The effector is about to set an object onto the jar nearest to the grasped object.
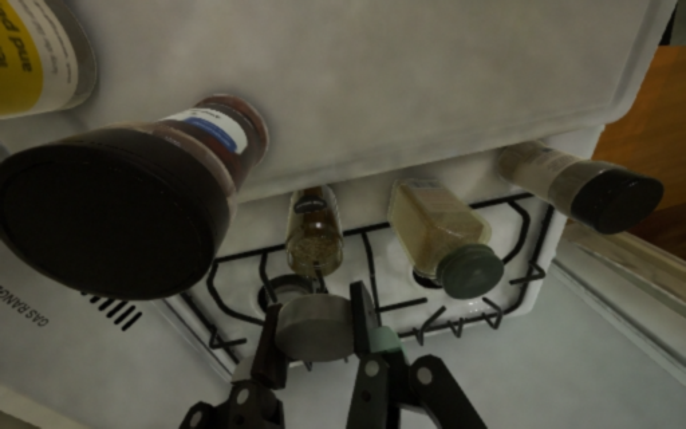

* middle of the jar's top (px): (315, 258)
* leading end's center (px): (320, 318)
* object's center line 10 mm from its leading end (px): (319, 336)
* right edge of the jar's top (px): (343, 256)
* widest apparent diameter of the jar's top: 57 px
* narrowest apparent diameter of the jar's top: 43 px
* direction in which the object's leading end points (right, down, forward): [-0.04, -0.59, 0.81]
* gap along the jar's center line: 44.0 mm
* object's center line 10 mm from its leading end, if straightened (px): (321, 335)
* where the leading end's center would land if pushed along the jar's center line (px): (318, 262)
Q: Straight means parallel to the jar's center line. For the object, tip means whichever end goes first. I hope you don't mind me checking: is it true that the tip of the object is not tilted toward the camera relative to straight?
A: No
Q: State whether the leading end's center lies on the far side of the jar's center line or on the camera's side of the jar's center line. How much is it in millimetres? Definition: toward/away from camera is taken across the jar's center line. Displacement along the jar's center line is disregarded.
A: far side, 4.4 mm
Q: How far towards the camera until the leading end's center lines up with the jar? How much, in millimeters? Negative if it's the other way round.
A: +4.4
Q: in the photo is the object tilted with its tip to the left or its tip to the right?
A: right
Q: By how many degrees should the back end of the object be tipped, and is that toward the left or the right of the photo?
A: 5°, toward the right.
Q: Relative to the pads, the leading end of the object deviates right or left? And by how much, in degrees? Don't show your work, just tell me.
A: 0°
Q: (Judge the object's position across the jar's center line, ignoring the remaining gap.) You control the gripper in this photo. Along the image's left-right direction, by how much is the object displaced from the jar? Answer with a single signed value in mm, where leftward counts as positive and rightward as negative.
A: -1.8 mm
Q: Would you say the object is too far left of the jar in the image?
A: No
